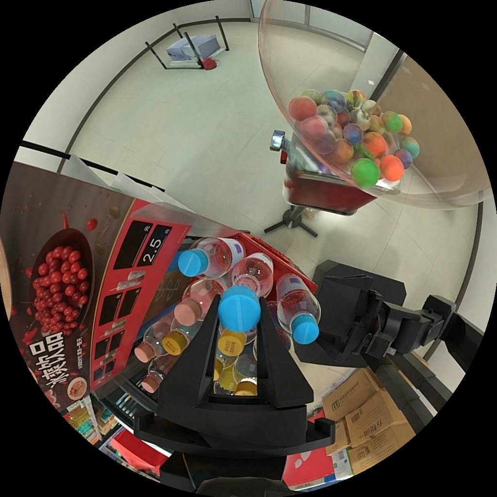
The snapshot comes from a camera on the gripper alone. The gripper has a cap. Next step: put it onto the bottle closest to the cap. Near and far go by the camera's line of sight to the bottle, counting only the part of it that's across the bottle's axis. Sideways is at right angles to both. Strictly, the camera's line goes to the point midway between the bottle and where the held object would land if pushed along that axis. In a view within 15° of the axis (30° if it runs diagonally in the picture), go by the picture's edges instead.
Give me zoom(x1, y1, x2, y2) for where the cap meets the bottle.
zoom(190, 230, 290, 330)
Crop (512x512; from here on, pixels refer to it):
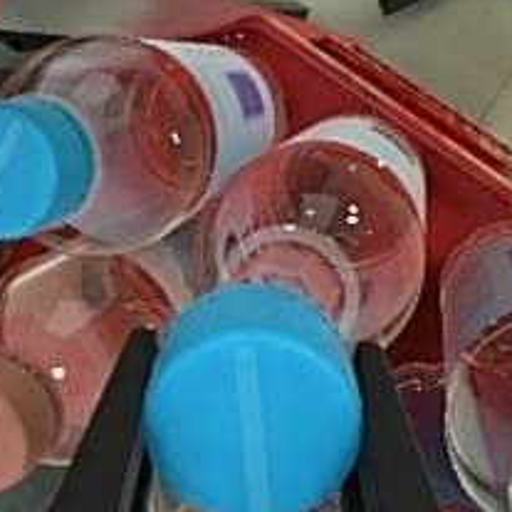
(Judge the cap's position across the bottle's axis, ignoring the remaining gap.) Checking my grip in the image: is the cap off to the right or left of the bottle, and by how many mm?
Right, 2 mm
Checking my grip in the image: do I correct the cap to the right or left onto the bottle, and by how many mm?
Left, 2 mm
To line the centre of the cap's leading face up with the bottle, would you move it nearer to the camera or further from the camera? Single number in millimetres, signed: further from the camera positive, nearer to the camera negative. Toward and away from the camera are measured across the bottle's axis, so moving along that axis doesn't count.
5
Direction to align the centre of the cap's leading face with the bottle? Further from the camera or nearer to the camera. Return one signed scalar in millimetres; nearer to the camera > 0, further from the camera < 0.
-5
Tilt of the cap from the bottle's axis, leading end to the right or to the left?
left
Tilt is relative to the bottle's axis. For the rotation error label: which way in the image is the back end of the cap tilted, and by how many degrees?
Right, 10°
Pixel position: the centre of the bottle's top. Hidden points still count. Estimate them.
[272, 321]
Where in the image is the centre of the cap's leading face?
[253, 377]
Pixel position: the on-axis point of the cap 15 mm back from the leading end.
[252, 417]
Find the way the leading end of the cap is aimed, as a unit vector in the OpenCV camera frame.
[-0.05, -0.05, 1.00]
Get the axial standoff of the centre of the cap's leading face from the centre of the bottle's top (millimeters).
42
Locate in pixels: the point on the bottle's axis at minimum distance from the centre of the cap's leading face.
[225, 399]
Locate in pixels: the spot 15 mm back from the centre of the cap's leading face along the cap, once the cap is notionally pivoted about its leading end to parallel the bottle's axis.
[231, 415]
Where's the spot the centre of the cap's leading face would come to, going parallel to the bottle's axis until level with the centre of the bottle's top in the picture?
[294, 303]
